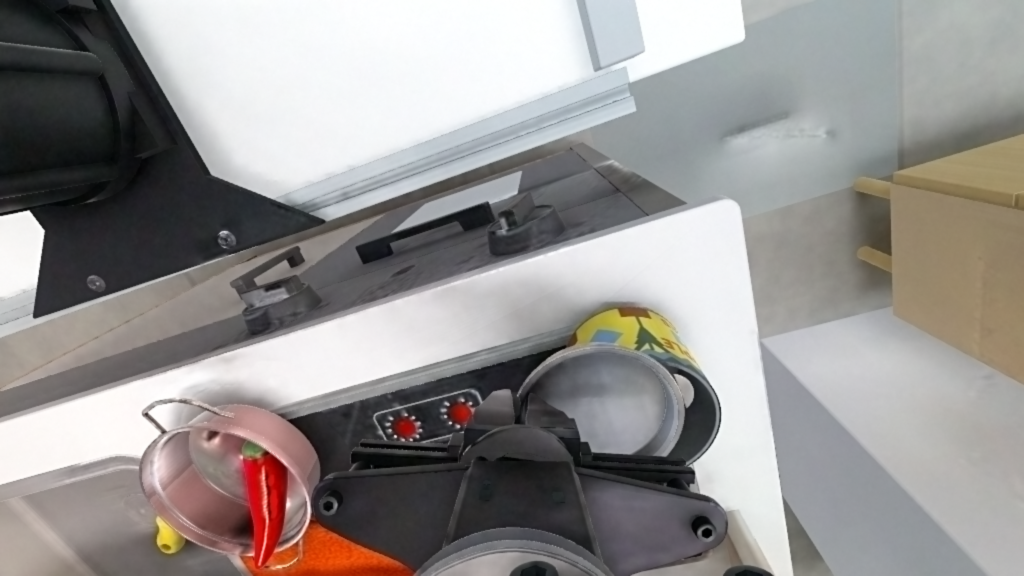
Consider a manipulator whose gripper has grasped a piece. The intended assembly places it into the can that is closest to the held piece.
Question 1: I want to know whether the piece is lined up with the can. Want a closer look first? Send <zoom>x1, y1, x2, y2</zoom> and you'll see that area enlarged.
<zoom>380, 156, 800, 576</zoom>
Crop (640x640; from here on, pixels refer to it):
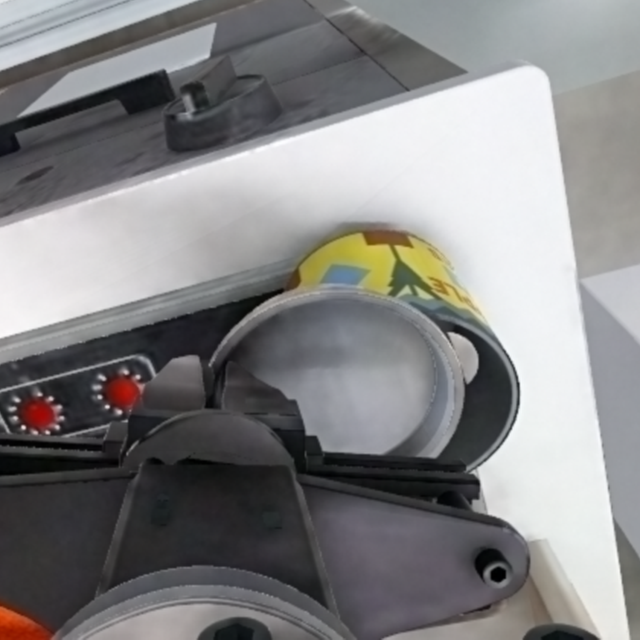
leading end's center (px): [326, 380]
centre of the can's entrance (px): [404, 406]
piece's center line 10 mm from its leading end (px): [332, 405]
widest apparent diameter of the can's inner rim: 214 px
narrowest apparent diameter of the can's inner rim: 167 px
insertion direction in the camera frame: [0.05, -0.38, 0.92]
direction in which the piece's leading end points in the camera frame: [0.04, -0.37, 0.93]
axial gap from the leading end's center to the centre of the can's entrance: 8.6 mm
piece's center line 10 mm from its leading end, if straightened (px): [331, 405]
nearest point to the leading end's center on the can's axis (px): [411, 428]
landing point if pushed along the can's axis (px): [322, 360]

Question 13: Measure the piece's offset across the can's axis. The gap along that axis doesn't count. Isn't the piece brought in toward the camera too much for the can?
Yes

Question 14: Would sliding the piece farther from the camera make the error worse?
No
